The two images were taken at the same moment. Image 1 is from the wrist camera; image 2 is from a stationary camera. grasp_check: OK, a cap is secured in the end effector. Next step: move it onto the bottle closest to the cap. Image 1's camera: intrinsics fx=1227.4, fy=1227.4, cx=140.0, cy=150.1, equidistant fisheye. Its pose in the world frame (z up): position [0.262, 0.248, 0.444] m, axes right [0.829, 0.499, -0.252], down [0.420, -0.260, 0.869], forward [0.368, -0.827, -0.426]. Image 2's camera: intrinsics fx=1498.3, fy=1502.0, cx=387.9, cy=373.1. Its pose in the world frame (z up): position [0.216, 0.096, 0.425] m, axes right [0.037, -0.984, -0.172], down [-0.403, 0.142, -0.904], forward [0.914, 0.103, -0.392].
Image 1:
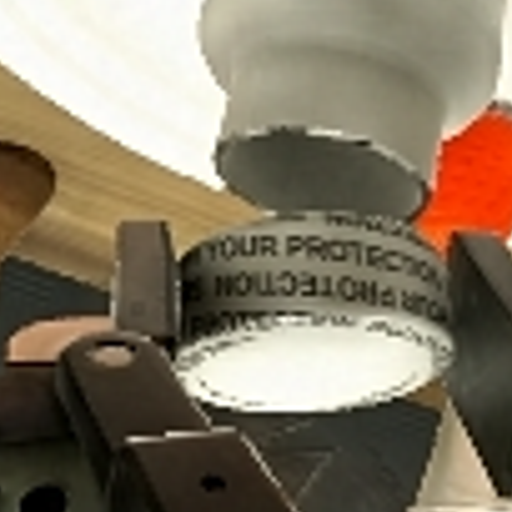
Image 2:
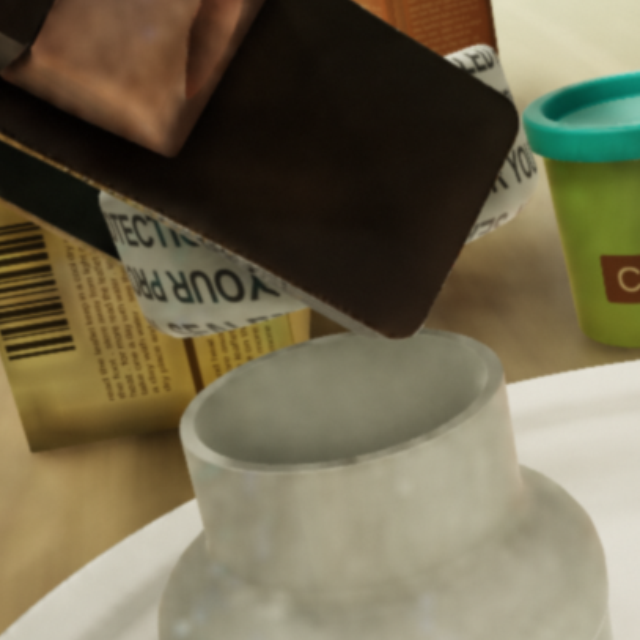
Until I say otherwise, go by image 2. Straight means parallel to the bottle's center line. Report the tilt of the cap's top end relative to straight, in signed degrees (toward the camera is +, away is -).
-12°

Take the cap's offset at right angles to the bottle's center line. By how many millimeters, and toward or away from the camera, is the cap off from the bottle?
2 mm away from the camera.

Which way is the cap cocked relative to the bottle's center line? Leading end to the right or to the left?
right

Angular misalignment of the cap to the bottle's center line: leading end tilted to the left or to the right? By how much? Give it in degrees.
right, 9°
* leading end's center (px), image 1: (305, 269)
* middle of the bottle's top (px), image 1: (321, 183)
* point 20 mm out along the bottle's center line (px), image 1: (292, 313)
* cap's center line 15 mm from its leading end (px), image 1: (312, 369)
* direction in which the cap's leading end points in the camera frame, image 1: [0.00, -0.87, 0.50]
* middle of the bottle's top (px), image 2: (339, 392)
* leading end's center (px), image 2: (349, 266)
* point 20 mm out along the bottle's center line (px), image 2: (299, 197)
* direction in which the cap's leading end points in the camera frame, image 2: [0.34, 0.92, 0.19]
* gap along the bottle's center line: 12 mm
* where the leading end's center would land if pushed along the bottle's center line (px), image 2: (371, 377)
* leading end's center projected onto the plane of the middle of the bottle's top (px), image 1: (321, 195)

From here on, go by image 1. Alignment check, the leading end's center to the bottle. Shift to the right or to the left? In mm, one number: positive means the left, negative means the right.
0
